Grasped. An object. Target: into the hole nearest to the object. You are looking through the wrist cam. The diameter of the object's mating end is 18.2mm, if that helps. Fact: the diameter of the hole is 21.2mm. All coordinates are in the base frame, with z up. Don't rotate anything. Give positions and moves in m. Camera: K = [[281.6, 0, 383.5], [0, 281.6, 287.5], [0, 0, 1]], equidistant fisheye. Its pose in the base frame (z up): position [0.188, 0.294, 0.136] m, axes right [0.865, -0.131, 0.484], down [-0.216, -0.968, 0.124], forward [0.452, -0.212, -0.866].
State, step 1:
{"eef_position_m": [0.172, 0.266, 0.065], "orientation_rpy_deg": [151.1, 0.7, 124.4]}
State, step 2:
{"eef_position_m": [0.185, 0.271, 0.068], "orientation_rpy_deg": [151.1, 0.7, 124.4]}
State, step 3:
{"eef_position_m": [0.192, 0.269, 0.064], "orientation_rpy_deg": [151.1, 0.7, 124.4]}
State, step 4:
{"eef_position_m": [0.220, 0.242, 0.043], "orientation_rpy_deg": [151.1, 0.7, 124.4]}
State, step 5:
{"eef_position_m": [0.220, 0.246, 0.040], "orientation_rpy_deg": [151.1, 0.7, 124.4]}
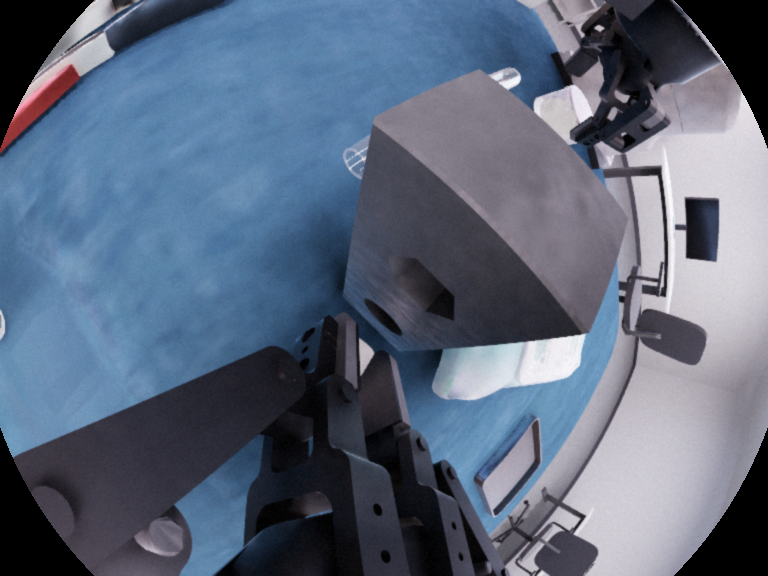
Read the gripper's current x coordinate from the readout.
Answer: 0.220
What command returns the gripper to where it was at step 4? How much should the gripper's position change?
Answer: [0.000, -0.004, 0.003]
